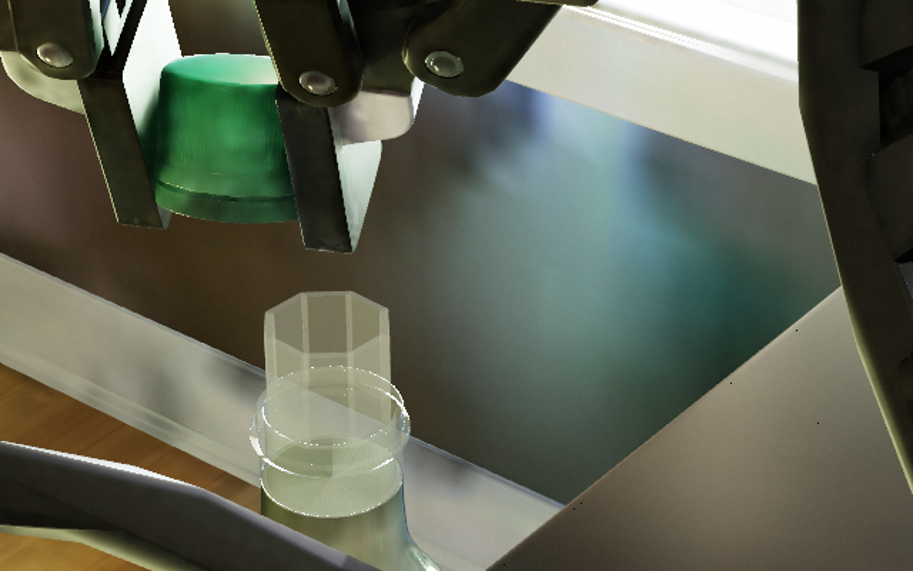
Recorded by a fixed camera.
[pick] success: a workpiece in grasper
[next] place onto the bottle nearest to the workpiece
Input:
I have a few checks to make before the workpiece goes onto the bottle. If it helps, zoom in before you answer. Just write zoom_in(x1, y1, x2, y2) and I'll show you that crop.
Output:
zoom_in(0, 0, 470, 470)
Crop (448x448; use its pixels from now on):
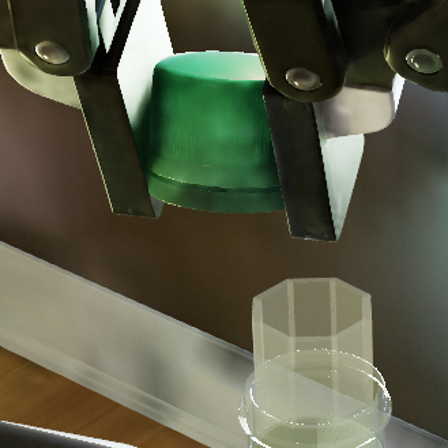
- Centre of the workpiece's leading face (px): (226, 193)
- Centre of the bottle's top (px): (311, 308)
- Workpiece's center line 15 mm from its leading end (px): (231, 101)
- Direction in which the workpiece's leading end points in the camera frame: [-0.08, 0.96, 0.27]
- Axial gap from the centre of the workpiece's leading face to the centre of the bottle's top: 22.7 mm
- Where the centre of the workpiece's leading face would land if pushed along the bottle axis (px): (232, 313)
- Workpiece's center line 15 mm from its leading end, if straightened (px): (221, 109)
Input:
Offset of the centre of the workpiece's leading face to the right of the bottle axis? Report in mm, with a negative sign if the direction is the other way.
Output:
-13.1
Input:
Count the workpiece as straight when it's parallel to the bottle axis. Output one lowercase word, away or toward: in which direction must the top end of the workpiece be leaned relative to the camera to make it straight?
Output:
toward
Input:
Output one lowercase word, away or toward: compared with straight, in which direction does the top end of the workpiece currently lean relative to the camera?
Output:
away
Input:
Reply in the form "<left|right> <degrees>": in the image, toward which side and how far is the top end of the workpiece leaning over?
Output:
right 5.6
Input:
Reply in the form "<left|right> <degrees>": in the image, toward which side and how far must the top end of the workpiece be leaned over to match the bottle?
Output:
left 5.6
